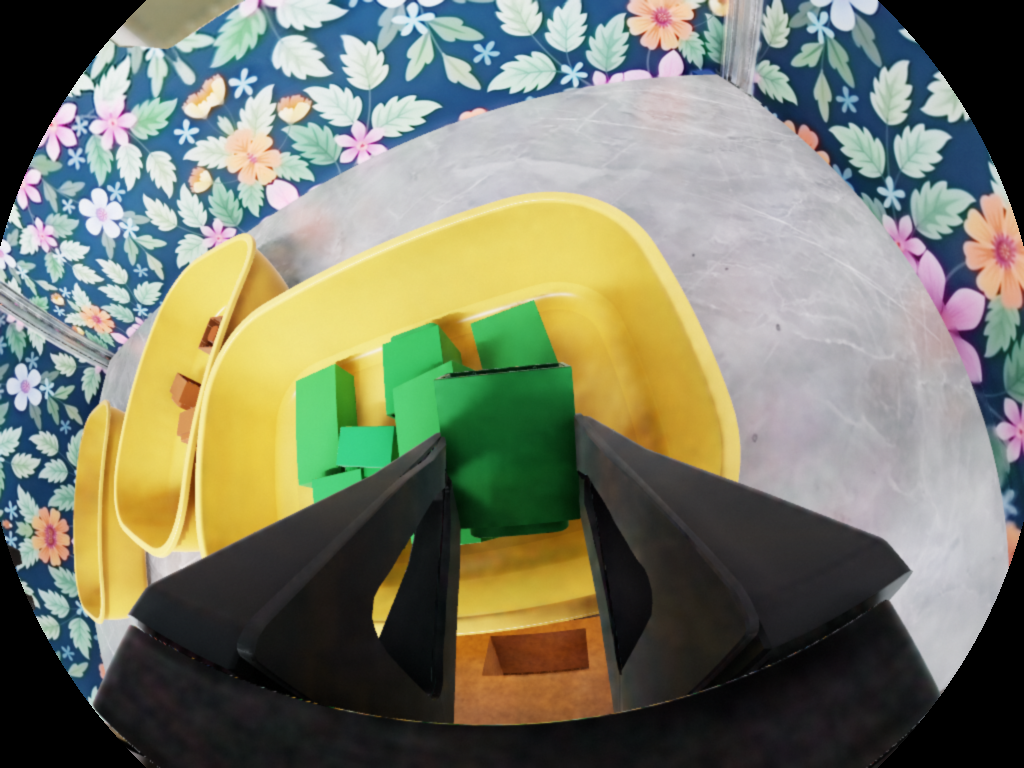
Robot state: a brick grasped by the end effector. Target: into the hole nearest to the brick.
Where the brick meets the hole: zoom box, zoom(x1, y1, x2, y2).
zoom(350, 300, 810, 760)
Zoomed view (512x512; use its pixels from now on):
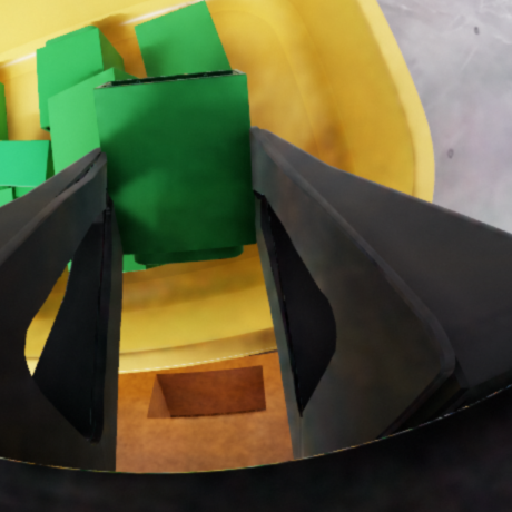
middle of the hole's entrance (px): (206, 392)
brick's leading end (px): (188, 252)
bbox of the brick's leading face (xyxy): [134, 238, 243, 265]
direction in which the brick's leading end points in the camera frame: [0.10, 0.99, 0.12]
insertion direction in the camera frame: [0.19, 0.97, 0.13]

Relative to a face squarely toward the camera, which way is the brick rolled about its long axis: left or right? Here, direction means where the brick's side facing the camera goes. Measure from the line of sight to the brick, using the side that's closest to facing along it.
left

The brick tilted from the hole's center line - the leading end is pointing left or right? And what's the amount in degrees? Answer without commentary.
left, 5°

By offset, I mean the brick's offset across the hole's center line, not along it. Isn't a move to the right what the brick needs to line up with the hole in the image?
No

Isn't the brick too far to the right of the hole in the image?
Yes

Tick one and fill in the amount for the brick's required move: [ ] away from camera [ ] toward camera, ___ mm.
Away from camera, 3 mm

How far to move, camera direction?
3 mm away from the camera.

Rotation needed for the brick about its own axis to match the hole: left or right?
left

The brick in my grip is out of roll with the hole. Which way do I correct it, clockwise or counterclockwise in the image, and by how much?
Clockwise, by 5°.
